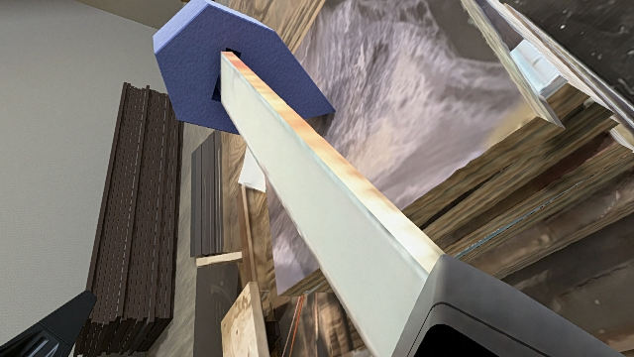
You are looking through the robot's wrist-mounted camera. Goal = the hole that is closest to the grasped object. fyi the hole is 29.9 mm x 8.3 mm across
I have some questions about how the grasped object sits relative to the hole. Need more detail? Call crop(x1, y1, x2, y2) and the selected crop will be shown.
crop(160, 30, 320, 190)
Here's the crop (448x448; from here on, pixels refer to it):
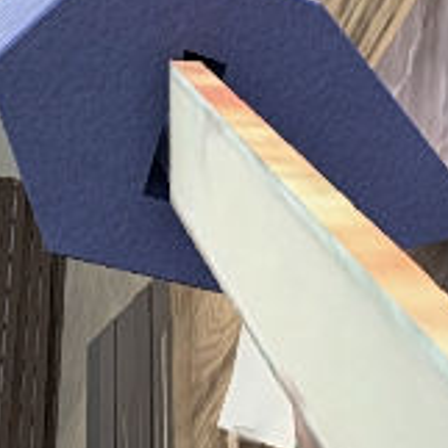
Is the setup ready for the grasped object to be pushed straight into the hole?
Not yet. Turn the grasped object 16° clockwise, as seen from its back end. Then slide it straight in.
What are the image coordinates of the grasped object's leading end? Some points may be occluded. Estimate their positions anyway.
(184, 133)
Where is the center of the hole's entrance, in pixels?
(184, 130)
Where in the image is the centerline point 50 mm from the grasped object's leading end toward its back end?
(246, 213)
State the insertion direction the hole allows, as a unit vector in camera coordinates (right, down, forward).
[-0.38, -0.50, 0.78]
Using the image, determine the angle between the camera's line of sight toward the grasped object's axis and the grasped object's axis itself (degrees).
17°
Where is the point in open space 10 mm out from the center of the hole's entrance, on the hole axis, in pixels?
(193, 144)
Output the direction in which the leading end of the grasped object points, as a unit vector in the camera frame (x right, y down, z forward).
[-0.40, -0.48, 0.78]
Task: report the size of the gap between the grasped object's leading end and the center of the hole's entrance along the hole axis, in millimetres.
1.6 mm
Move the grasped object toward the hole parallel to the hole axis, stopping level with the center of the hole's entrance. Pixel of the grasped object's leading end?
(183, 131)
